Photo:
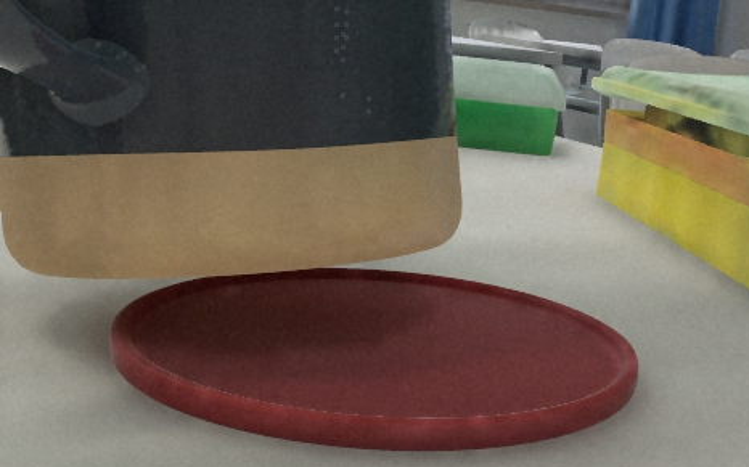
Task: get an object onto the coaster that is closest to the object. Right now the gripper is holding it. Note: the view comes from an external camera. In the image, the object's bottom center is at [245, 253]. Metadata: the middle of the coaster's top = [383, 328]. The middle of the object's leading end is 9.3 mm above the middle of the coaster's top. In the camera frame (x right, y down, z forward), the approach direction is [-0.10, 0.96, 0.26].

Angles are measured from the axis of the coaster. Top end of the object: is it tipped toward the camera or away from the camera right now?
away
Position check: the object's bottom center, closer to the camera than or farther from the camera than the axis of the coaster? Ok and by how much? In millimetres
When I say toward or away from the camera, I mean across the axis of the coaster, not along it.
11 mm farther
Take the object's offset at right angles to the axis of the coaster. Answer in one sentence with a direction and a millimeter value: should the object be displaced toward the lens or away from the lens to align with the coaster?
It should be displaced 11 mm toward the lens.
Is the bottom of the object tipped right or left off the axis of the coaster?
right
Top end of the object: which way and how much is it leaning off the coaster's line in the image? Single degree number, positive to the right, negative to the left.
-7°
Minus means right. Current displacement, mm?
25 mm
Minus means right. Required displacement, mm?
-25 mm
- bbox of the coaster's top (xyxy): [109, 267, 636, 422]
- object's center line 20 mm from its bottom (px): [235, 140]
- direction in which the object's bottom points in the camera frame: [0.05, 0.99, 0.16]
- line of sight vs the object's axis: 85 degrees
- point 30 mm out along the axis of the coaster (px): [395, 157]
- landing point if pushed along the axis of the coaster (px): [243, 303]
